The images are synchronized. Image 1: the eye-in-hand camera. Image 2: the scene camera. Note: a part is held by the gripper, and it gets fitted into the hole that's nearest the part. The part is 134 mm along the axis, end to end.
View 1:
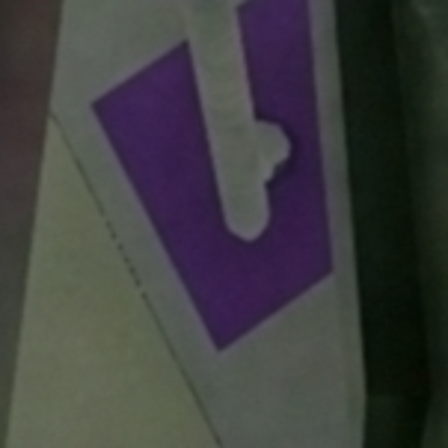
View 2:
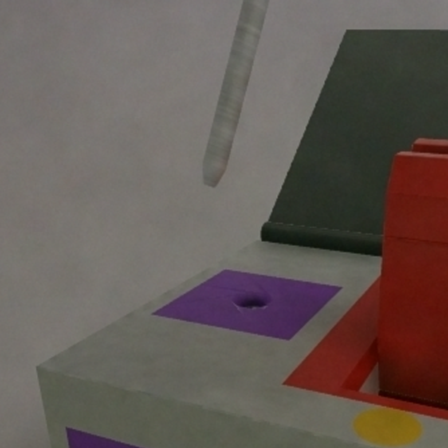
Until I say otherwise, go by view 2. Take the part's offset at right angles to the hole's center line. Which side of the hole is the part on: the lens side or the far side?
the lens side

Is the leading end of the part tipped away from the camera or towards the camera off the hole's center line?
towards

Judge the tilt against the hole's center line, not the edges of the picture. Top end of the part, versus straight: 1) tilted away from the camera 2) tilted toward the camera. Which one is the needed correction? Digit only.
2

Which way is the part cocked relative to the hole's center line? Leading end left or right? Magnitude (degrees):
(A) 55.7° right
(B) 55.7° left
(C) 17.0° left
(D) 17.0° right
C

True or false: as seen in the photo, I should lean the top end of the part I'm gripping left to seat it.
True
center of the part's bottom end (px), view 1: [249, 228]
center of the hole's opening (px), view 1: [261, 149]
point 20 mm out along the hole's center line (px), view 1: [251, 138]
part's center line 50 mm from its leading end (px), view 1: [210, 16]
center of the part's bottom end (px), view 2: [209, 186]
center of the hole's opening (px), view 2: [252, 299]
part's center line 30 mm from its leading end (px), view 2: [246, 39]
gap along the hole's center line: 28.1 mm
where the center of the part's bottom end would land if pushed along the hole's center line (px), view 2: [215, 309]
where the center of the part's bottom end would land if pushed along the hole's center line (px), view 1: [264, 234]
